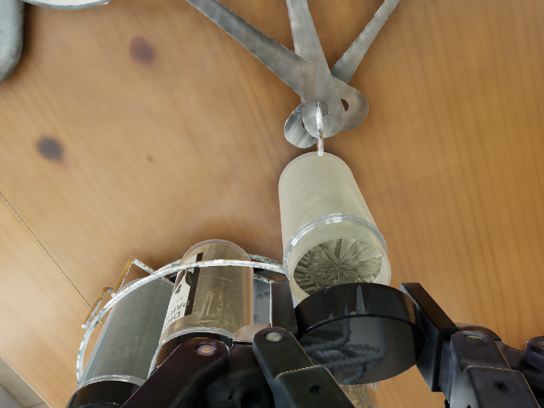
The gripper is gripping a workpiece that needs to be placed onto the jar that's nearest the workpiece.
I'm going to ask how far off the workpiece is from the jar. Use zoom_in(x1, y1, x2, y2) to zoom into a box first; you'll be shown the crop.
zoom_in(220, 150, 470, 400)
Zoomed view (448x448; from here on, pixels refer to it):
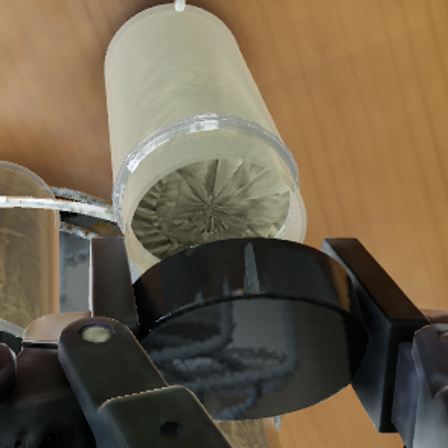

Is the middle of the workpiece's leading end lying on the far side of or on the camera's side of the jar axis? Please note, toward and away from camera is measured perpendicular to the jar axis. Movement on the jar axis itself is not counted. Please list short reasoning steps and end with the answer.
Leading end at (236, 308), jar at (215, 231)
Gap along the axis ≈ 21.9 mm
Pushed straight on, it lands at (218, 239)
Its miss has a component of 8.1 px away from the camera
Scale that way ≈ 3.62 px/mm
Offset = 8.1 / 3.62 = 2.2 mm
Answer: Far side

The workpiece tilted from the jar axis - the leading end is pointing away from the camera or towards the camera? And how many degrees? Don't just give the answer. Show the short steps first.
If it were straight, the workpiece would be seen about 43° from end-on
It's seen about 57° from end-on
Its tail end leans 57 - 43 = 14° away from the camera, so its leading end points towards the camera
Answer: Towards, 14 degrees

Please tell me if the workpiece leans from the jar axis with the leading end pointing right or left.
Right

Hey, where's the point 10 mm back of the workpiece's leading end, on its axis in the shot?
(244, 354)

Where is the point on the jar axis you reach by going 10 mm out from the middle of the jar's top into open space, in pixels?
(223, 260)

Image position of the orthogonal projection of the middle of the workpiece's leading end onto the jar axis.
(233, 299)
